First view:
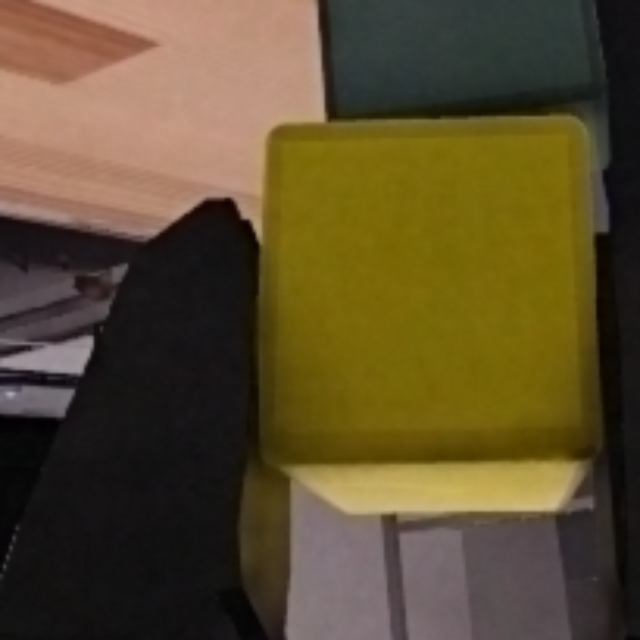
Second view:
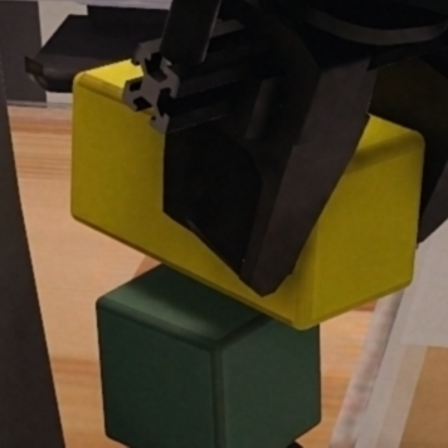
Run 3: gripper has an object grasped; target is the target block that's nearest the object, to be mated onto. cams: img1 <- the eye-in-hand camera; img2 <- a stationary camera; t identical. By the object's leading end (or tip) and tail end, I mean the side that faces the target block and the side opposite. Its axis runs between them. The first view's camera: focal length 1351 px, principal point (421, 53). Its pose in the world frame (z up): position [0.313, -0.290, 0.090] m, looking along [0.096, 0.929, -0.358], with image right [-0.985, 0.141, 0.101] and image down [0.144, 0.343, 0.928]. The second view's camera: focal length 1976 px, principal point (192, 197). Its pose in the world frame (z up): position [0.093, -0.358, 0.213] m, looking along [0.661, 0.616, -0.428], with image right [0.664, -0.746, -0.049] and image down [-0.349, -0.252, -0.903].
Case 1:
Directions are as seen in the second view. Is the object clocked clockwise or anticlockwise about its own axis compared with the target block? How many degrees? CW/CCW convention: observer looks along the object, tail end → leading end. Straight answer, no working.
5° clockwise
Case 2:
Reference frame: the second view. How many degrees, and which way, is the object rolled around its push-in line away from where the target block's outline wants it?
5° clockwise.
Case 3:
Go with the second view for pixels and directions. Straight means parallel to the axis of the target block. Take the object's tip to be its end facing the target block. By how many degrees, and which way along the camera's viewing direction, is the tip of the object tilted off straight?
2° toward the camera
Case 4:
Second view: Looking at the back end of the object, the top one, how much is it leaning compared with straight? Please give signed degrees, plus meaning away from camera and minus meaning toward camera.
+2°
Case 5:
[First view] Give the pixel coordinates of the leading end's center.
(438, 207)
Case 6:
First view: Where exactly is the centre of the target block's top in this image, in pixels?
(479, 154)
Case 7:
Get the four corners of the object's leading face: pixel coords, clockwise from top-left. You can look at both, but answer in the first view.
(263, 117), (587, 107), (558, 269), (338, 275)
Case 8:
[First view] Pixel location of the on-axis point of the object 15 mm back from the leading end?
(440, 348)
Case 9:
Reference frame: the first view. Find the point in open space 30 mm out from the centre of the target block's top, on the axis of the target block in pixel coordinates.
(513, 433)
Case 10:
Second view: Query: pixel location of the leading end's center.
(235, 253)
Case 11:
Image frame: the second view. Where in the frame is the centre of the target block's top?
(207, 289)
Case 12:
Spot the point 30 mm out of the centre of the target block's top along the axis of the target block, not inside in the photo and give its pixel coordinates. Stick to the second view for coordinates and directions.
(199, 136)
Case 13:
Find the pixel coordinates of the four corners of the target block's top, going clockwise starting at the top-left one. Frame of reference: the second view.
(90, 297), (199, 238), (323, 282), (215, 347)
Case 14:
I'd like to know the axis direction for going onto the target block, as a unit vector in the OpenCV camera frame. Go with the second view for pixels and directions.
[0.05, 0.90, 0.43]
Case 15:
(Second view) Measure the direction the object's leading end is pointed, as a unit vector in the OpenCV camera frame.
[-0.04, 0.92, 0.39]
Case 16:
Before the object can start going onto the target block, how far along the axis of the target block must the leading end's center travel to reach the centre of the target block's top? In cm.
0.61 cm
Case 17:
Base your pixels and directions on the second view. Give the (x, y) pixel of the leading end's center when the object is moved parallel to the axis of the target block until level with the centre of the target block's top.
(237, 283)
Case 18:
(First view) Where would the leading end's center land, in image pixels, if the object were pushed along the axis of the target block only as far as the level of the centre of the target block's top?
(432, 153)
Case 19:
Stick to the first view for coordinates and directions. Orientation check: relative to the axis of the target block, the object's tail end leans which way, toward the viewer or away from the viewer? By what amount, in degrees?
2° toward
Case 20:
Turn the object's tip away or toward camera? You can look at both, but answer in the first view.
toward
